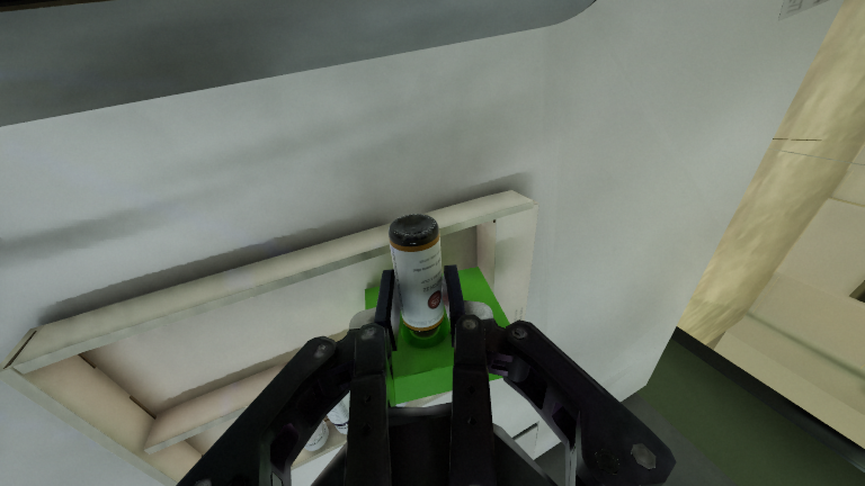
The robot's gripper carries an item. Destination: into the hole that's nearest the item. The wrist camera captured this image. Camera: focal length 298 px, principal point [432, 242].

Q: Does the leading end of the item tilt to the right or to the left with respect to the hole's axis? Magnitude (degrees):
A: left, 1°
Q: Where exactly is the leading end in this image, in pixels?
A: [424, 326]
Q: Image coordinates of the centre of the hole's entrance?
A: [425, 328]
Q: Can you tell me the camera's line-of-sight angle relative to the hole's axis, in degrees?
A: 41°
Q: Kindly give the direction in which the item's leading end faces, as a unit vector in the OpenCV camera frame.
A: [0.06, 0.83, 0.55]
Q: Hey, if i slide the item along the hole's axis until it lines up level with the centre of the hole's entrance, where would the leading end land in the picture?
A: [425, 331]
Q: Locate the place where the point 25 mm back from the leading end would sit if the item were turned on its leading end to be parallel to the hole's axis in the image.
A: [420, 296]
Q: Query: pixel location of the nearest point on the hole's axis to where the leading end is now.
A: [424, 323]
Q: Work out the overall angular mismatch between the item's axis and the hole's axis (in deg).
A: 1°
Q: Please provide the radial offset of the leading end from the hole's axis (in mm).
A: 2.5 mm
